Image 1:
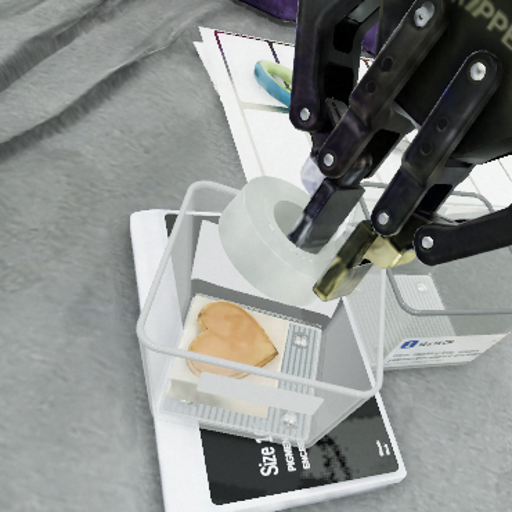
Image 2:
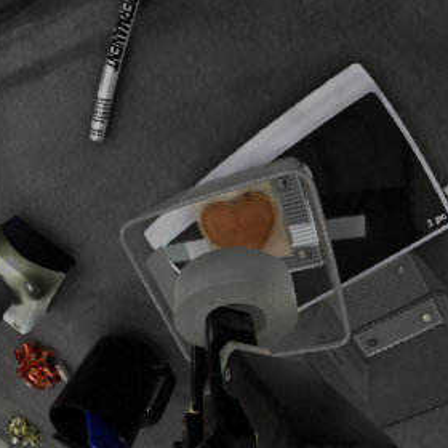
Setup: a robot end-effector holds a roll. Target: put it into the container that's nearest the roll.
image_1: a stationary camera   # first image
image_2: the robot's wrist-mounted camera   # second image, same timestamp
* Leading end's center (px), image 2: [234, 288]
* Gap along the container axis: 12 mm
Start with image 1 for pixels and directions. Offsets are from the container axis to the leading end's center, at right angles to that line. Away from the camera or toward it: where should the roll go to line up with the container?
Toward it
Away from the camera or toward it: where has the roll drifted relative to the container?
Away from it
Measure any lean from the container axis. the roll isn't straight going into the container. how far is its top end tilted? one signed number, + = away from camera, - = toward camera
+9°
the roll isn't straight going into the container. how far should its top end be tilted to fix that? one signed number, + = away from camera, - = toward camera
-9°
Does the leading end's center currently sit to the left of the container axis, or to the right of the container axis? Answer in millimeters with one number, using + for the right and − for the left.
-7
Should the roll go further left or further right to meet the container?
right
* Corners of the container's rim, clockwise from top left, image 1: [196, 178], [383, 238], [378, 395], [137, 338]
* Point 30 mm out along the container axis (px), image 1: [299, 233]
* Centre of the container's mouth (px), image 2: [237, 287]
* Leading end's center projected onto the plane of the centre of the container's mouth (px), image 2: [238, 275]
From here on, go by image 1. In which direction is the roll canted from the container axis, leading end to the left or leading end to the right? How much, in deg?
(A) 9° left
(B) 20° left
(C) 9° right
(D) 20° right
B
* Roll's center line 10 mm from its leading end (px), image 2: [235, 305]
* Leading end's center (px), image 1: [274, 254]
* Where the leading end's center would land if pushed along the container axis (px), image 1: [268, 271]
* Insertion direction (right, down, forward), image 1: [-0.38, 0.57, 0.73]
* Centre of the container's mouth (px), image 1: [281, 280]
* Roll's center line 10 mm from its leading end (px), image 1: [288, 240]
